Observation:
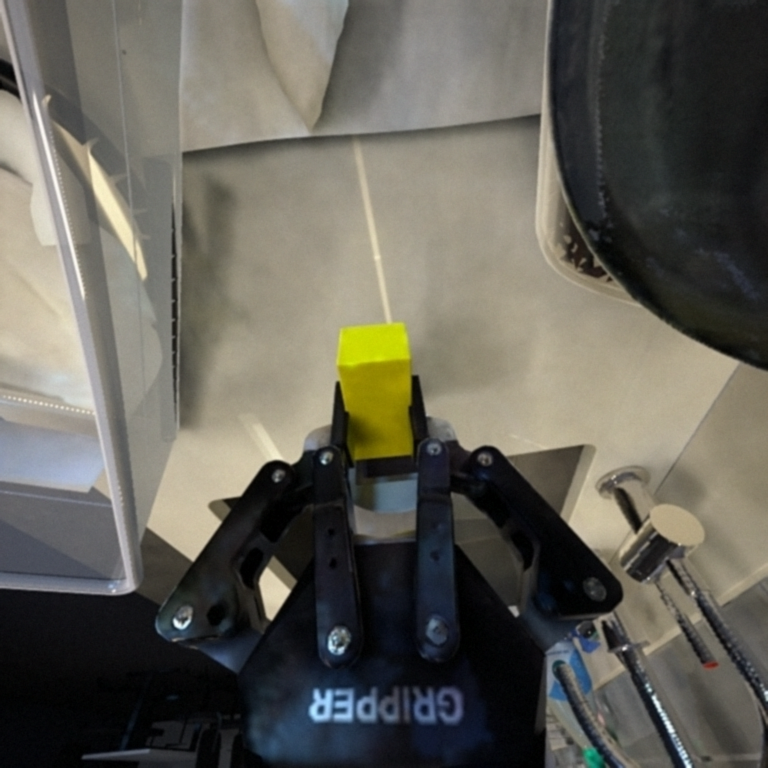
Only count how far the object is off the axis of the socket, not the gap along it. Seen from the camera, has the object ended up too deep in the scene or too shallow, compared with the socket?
Too deep
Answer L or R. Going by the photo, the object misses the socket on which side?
L
